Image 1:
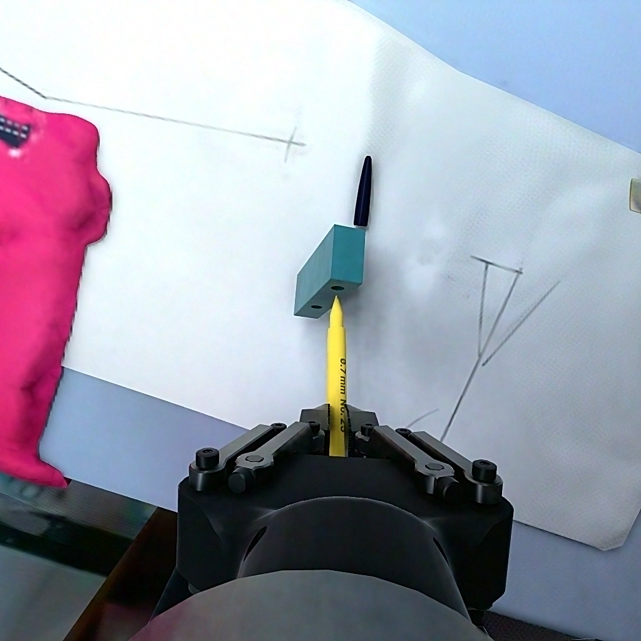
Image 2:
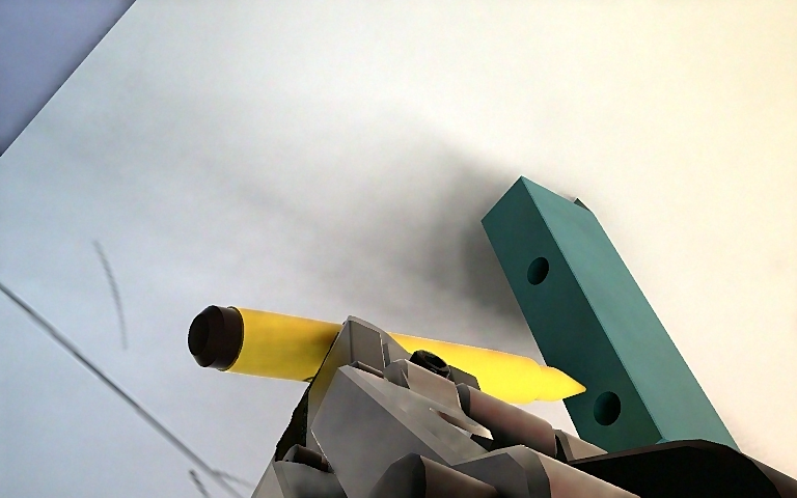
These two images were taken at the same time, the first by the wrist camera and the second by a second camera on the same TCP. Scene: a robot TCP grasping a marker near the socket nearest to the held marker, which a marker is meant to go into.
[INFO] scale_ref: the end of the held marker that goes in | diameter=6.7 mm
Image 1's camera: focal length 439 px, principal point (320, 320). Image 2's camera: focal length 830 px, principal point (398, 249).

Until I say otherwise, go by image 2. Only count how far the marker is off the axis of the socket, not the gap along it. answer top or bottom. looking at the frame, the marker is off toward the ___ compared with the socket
top
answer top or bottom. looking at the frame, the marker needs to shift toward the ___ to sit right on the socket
bottom
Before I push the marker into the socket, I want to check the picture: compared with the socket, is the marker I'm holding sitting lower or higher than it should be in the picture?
higher
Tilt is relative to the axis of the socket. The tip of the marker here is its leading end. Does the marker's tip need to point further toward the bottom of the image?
Yes
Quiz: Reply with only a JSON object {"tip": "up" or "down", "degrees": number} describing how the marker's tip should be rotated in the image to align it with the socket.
{"tip": "down", "degrees": 7}
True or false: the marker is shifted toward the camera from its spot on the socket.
False
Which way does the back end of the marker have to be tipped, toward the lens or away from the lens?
Away from the lens
